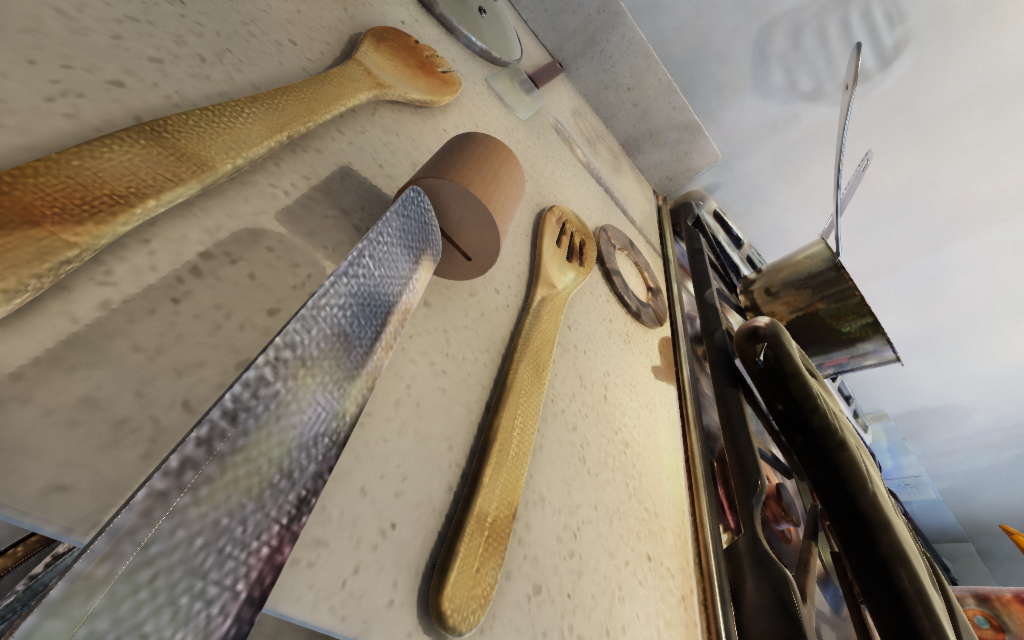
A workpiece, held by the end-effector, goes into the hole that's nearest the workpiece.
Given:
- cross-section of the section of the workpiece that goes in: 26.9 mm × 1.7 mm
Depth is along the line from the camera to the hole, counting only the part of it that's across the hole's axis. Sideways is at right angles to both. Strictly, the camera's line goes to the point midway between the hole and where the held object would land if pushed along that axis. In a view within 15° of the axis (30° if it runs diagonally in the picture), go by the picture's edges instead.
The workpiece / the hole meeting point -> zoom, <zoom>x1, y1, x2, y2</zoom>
<zoom>180, 70, 590, 480</zoom>
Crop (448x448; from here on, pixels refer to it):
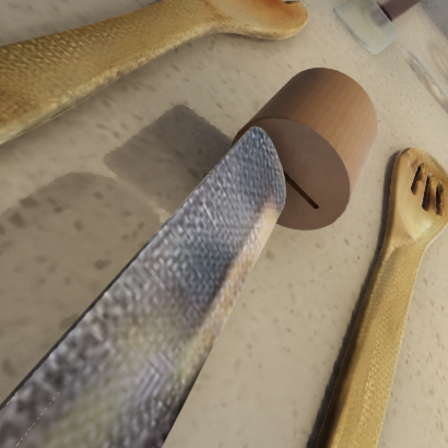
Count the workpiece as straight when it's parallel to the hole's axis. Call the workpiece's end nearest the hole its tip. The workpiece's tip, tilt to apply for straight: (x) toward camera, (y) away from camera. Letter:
x
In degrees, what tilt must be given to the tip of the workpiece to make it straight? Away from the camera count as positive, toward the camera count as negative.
-5°
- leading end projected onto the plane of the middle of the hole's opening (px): (280, 149)
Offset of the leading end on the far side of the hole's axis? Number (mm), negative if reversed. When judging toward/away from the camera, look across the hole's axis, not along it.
-7.9
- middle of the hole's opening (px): (289, 180)
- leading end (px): (276, 154)
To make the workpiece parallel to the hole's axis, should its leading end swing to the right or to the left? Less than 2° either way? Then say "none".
right
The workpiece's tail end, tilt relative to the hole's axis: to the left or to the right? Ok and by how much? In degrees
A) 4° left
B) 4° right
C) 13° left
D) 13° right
B
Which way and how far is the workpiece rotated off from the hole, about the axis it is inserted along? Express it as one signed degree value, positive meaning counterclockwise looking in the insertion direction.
-28°
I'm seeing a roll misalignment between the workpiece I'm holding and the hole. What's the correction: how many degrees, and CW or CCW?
28° CCW
